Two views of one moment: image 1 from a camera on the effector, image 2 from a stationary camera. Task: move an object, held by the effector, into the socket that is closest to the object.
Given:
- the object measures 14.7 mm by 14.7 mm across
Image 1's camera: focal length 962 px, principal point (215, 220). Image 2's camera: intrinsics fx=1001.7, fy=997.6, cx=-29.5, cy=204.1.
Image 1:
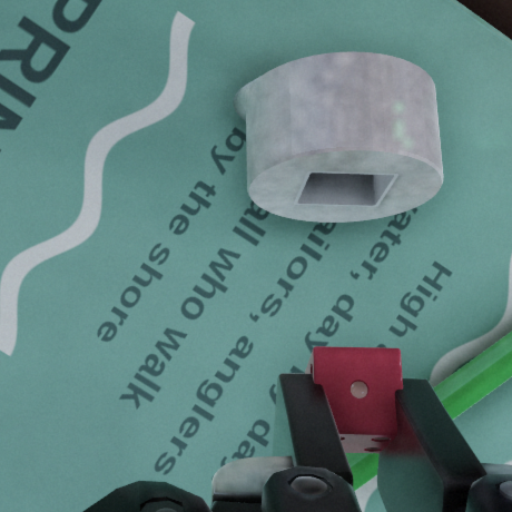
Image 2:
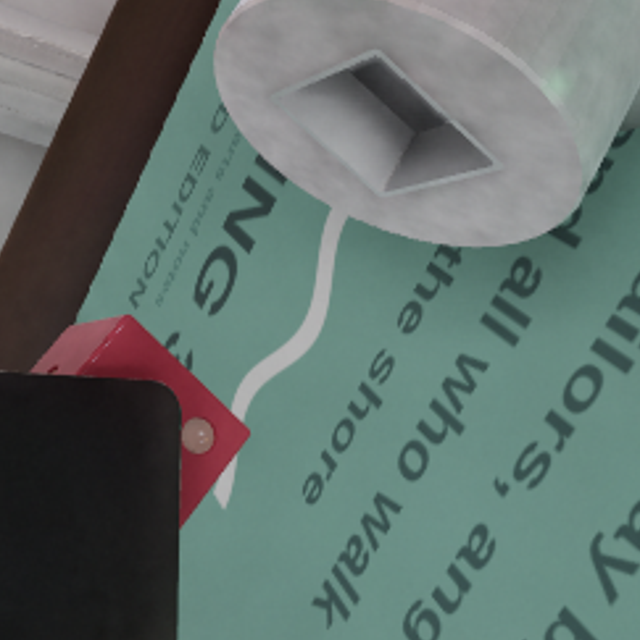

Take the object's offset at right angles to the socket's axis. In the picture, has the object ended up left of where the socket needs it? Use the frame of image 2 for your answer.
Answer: Yes

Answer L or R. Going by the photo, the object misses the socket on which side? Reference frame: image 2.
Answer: L

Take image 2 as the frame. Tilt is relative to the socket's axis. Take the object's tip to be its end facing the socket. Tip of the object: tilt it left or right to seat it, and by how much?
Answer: Left by 6°

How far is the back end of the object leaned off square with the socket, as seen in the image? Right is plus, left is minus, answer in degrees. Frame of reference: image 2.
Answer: -6°

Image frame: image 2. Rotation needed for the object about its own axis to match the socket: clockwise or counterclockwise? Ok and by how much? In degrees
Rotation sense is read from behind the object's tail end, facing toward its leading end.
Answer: Clockwise, 3 deg

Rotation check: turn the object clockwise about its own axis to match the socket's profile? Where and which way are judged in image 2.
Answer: Yes

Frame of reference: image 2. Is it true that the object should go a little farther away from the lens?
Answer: Yes
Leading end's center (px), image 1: (350, 359)
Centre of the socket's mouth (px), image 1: (344, 189)
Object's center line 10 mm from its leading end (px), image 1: (353, 416)
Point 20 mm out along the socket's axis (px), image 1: (349, 290)
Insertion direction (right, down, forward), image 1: [0.00, -0.94, 0.34]
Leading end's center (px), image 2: (155, 373)
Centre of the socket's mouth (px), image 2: (379, 129)
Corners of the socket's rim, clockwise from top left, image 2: (275, 99), (377, 54), (496, 165), (380, 193)
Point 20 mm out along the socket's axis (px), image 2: (282, 286)
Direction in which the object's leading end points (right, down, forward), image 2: [0.65, -0.70, 0.30]
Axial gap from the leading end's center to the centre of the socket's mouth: 34.1 mm
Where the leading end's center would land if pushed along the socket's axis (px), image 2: (332, 100)
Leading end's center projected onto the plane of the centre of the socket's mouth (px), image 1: (341, 179)
